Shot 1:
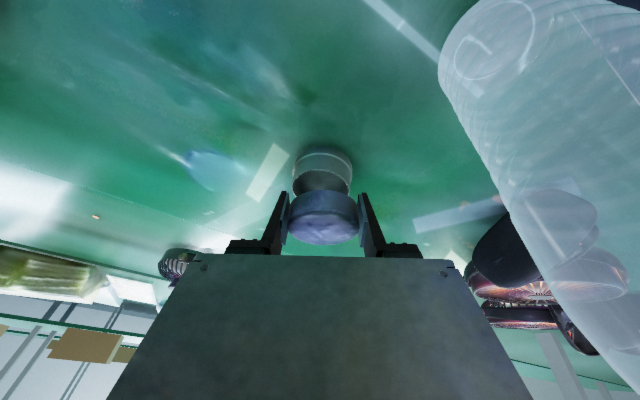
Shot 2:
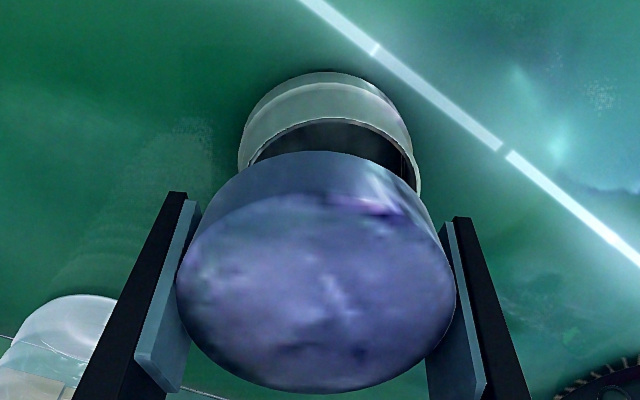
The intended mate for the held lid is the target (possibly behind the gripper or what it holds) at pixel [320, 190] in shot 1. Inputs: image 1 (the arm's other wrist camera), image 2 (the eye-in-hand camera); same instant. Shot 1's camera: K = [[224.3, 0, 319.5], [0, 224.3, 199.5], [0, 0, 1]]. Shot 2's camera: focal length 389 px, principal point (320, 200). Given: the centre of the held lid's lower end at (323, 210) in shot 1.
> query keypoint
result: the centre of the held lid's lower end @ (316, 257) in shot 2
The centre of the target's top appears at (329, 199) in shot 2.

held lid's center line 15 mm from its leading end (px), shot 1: (323, 225)
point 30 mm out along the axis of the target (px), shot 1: (317, 215)
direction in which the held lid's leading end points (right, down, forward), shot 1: [0.03, -0.81, 0.58]
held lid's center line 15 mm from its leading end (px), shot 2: (315, 299)
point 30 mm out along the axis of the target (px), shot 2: (337, 268)
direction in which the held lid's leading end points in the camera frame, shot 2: [0.01, -0.54, 0.84]
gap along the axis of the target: 0.025 m
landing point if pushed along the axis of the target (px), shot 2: (313, 200)
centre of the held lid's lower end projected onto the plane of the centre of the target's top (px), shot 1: (325, 190)
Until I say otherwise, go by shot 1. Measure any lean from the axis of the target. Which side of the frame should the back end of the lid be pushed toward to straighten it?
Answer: Left
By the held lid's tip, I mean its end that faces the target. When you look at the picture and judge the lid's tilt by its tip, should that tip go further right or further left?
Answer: The tip should go further right.
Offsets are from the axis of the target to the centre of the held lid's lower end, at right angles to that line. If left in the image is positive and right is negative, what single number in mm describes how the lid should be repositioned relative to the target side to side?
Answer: +5 mm
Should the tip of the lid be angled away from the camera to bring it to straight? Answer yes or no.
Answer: yes
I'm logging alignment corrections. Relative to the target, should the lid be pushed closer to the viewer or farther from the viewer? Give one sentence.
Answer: It should be pushed farther from the viewer.
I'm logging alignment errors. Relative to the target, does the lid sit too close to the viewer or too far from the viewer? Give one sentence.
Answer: It sits too close to the viewer.
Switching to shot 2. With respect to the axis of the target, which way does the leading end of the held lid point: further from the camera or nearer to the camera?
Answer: further
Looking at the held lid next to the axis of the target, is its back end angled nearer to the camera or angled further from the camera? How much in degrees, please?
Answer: 4° nearer
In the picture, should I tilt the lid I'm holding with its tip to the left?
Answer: Yes
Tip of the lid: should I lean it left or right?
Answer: Left.
